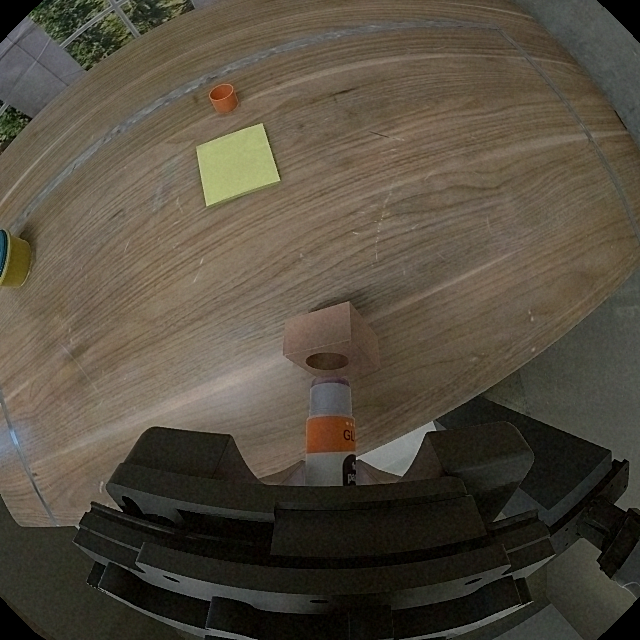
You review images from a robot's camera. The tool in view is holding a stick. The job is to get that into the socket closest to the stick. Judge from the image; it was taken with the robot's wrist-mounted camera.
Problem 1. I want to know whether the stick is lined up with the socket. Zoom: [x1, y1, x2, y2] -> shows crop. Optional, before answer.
[230, 300, 450, 520]
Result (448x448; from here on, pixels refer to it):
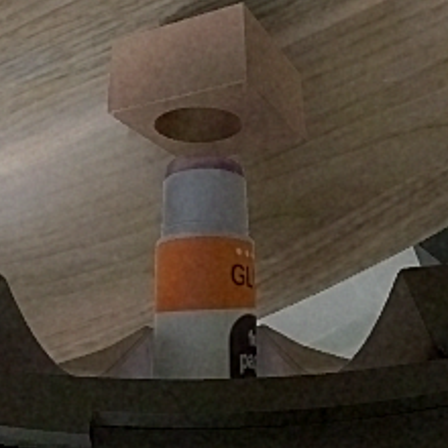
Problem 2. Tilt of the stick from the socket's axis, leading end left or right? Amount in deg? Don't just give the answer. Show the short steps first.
Leading end at (204, 165)
50 mm back along its center line: (205, 334)
If it were straight, that would be at (204, 334)
The difference has a component of 0.9 px right
At about 3.72 px/mm, that's 0.9 / 3.72 = 0.2 mm
Its tail end leans asin(0.2 / 50) = 0° that way
=> 0 degrees
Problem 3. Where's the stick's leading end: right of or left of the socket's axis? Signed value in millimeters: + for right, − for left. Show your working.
Leading end at (204, 165), socket at (198, 126)
Gap along the axis ≈ 13.0 mm
Pushed straight in, it lands at (203, 126)
Its miss has a component of 5.6 px right
Scale that way ≈ 3.27 px/mm
Offset = 5.6 / 3.27 = 1.7 mm
=> 1.7
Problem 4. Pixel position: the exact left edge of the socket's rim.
(153, 126)
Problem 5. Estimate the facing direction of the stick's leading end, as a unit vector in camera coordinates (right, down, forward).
[0.01, -0.83, 0.57]
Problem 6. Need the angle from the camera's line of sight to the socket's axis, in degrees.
66 degrees
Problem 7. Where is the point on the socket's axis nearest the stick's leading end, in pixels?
(198, 165)
